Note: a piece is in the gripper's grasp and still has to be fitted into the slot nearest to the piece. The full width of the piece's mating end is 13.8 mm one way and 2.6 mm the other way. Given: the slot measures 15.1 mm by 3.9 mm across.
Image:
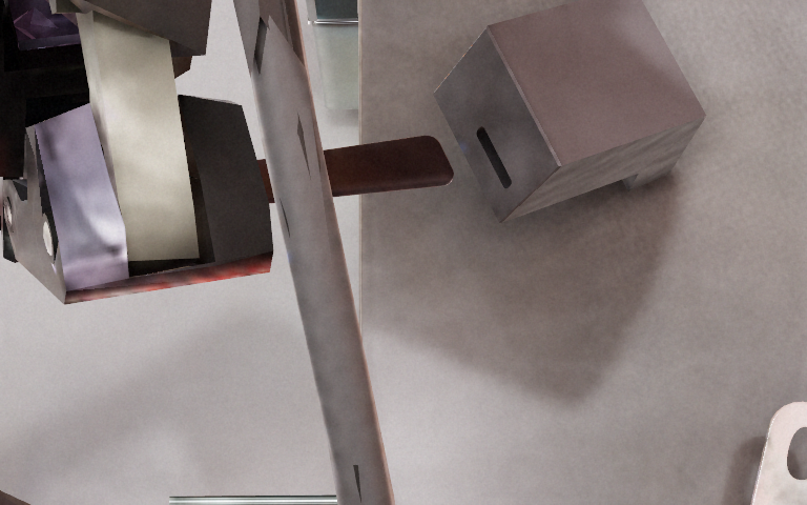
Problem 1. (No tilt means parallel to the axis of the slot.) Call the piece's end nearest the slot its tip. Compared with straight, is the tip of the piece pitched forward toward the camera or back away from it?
The tip is pitched forward toward the camera.

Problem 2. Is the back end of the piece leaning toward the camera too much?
No

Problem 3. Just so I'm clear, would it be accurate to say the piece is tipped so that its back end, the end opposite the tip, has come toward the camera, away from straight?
No

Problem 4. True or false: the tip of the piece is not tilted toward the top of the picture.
True

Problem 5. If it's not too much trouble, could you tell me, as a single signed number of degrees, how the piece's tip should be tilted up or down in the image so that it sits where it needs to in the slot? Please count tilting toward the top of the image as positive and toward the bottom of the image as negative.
+10°

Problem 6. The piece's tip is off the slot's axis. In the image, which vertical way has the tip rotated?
Down

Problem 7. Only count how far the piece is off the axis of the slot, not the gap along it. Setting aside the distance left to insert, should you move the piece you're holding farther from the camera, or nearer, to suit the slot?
Nearer

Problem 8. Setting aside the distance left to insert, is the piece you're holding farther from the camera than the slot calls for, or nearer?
Farther

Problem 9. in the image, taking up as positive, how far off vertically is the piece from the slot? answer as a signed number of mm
+3 mm

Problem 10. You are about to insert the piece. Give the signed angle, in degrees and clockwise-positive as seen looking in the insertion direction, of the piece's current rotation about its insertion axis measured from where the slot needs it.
-16°
